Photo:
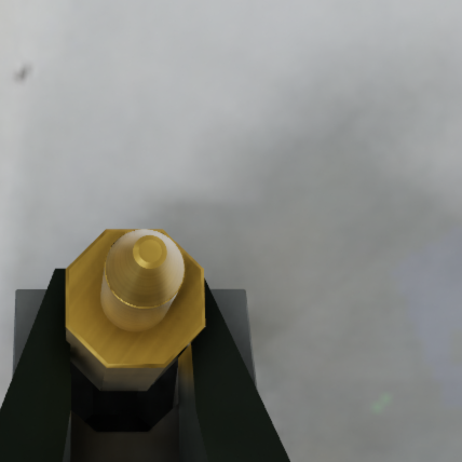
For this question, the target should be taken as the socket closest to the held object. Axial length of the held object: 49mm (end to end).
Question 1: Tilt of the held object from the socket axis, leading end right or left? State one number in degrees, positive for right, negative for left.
-2
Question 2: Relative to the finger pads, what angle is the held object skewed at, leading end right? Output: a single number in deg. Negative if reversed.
0
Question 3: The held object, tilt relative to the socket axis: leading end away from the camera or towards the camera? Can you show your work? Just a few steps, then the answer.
If it were straight, the held object would be seen about 33° from end-on
It's seen about 7° from end-on
Its tail end leans 33 - 7 = 26° towards the camera, so its leading end points away from the camera
=> Away
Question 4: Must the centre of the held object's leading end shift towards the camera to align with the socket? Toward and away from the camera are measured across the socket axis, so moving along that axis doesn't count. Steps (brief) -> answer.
Leading end at [122, 335], socket at [120, 378]
Gap along the axis ≈ 4.0 mm
Pushed straight in, it lands at [121, 355]
Its miss has a component of 23.0 px away from the camera
Scale that way ≈ 7.8 px/mm
Offset = 23.0 / 7.8 = 2.9 mm
=> Yes
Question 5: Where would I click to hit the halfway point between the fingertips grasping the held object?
[125, 294]
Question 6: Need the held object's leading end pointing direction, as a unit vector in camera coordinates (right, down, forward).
[-0.02, 0.25, 0.97]
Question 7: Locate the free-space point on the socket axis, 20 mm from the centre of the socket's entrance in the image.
[127, 269]
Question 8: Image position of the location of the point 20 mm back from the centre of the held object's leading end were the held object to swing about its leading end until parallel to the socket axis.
[130, 219]
